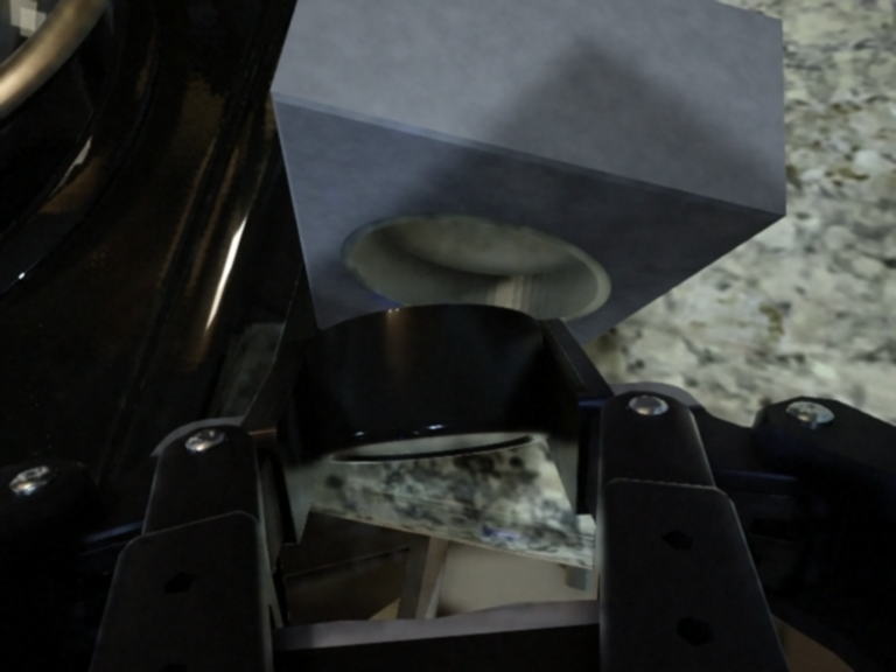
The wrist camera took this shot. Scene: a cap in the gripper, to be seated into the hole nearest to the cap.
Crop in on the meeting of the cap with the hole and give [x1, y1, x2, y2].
[230, 80, 730, 580]
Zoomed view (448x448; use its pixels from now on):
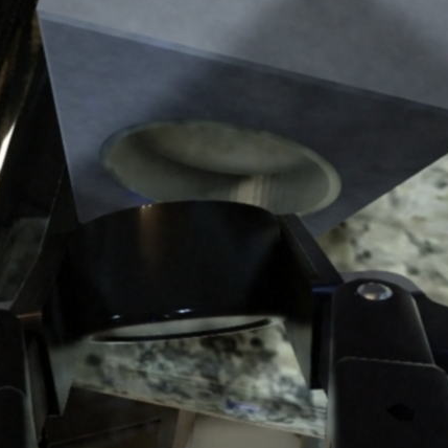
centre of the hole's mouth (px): [217, 179]
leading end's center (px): [175, 235]
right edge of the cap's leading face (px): [276, 227]
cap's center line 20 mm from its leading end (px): [183, 325]
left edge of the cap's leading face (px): [70, 243]
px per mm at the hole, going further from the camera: 1.7
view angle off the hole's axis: 67.1°

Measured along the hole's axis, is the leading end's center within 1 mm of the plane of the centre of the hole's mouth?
no
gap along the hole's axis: 14.4 mm
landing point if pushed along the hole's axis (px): [185, 175]
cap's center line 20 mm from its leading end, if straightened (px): [159, 324]

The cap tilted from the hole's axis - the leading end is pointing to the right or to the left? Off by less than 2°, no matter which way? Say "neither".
left

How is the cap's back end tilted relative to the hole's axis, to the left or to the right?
right

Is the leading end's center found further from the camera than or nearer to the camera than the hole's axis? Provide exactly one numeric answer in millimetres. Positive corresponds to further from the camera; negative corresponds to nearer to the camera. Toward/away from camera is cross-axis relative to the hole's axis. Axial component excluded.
0.7
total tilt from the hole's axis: 14.6°
